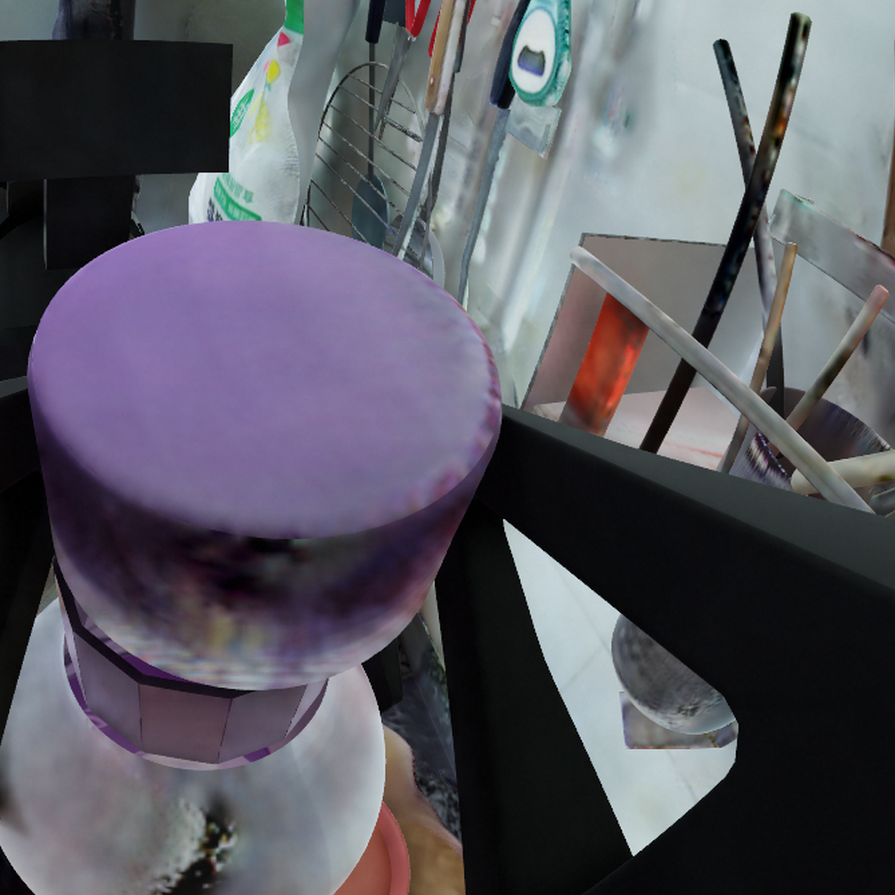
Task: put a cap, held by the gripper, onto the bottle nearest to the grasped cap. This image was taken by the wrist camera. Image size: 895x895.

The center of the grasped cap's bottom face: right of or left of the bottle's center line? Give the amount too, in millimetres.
right, 4.2 mm
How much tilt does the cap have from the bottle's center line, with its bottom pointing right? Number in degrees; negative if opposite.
+1
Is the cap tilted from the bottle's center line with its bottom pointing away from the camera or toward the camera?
away
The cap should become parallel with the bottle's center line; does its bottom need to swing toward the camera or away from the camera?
toward
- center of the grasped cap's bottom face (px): (249, 506)
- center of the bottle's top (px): (209, 560)
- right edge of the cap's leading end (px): (439, 524)
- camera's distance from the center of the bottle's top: 9.2 cm
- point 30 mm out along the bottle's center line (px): (229, 390)
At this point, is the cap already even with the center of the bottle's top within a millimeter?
no
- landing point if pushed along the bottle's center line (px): (239, 564)
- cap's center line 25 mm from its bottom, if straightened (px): (276, 339)
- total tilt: 7°
